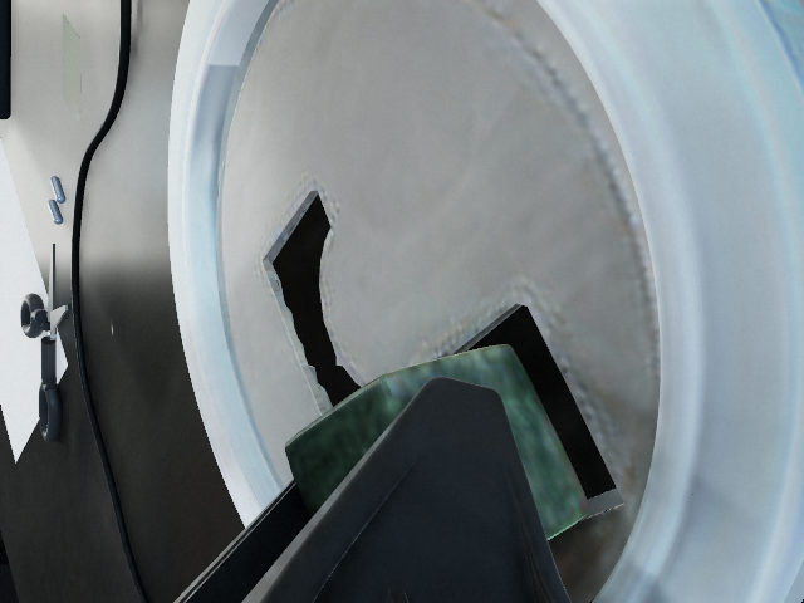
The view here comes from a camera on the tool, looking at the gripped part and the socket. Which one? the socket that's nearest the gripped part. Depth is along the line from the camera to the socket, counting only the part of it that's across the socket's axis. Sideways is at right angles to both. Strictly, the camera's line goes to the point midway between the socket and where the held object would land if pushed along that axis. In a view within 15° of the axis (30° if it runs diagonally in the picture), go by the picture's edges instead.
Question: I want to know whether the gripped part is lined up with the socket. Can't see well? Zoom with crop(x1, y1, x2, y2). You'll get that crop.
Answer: crop(270, 133, 740, 603)
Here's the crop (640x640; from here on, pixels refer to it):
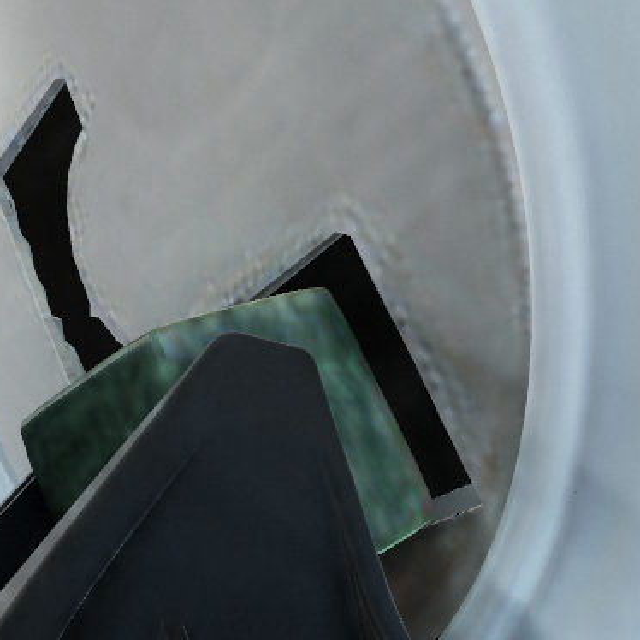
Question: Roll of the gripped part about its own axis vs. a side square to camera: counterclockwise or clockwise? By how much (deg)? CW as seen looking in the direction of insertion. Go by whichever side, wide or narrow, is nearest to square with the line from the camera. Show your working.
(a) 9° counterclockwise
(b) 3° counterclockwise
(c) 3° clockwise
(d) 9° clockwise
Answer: Across its leading end, its midline runs from [252, 329] to [353, 548]
Square to the camera, that would run from [256, 327] to [349, 550]
So it's rolled about 3° counterclockwise
=> b
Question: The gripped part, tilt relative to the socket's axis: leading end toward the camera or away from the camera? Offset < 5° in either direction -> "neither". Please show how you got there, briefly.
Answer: If it were straight, the gripped part would be seen about 50° from end-on
It's seen about 42° from end-on
Its tail end leans 50 - 42 = 8° toward the camera, so its leading end points away from the camera
=> Away
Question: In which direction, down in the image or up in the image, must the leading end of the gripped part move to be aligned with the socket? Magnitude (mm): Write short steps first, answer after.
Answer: Leading end at [301, 435], socket at [317, 412]
Gap along the axis ≈ 2.1 mm
Pushed straight in, it lands at [313, 430]
Its miss has a component of 15.4 px down in the image
Scale that way ≈ 8.16 px/mm
Offset = 15.4 / 8.16 = 1.9 mm
=> 1.9 mm up
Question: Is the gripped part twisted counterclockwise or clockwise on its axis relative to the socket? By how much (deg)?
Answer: 1° clockwise
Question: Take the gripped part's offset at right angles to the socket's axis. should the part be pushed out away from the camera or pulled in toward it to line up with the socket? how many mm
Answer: pulled in toward the camera, 2.1 mm
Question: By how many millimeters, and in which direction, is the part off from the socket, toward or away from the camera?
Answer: 2.1 mm away from the camera
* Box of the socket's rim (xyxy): [190, 223, 489, 576]
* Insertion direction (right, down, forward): [0.78, -0.16, 0.60]
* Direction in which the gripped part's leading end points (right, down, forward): [0.71, -0.11, 0.70]
